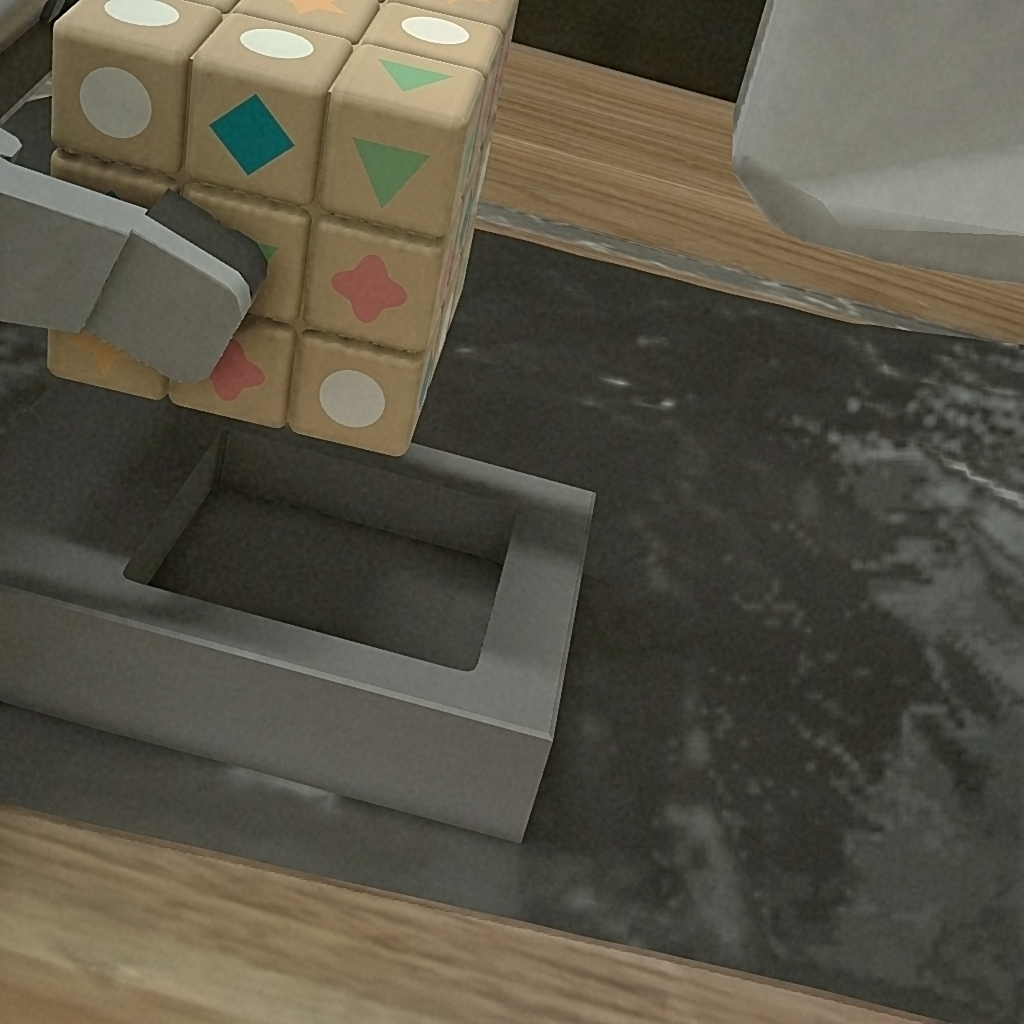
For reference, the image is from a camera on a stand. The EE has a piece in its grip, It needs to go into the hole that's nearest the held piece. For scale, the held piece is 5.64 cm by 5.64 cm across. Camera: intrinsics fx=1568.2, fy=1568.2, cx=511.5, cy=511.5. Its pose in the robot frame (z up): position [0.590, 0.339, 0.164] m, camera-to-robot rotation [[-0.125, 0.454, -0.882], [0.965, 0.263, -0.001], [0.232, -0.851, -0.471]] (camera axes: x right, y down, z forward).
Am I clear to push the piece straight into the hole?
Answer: No. Tilt the piece's top 3° right and 8° to the far side, pivoting on its leading end. Shift the piece 18 mm right and 3 mm to the near side. Then slide it straight in.
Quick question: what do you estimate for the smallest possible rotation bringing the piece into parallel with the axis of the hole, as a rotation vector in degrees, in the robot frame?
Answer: [-1, -8, 0]
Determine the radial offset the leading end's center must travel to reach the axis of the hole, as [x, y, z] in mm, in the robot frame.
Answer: [0.3, 18.0, 0.0]
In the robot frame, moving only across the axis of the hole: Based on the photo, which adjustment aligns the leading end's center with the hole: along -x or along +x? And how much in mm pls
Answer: 0 mm
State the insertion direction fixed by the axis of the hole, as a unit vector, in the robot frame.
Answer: [0.00, 0.00, -1.00]
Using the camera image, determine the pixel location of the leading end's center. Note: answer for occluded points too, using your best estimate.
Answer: [271, 332]
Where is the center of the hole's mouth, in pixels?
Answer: [337, 539]
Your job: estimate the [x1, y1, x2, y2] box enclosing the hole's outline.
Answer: [117, 427, 519, 674]
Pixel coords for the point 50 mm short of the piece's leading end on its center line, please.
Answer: [304, 42]
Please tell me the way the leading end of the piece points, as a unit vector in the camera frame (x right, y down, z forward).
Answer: [-0.19, 0.79, 0.59]
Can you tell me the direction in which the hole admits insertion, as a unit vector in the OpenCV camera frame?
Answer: [-0.23, 0.85, 0.47]
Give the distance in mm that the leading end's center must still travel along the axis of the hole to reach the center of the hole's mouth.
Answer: 35 mm
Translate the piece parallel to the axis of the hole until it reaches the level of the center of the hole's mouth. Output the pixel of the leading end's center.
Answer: [239, 511]
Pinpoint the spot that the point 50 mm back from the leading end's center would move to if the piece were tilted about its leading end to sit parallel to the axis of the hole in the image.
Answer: [323, 32]
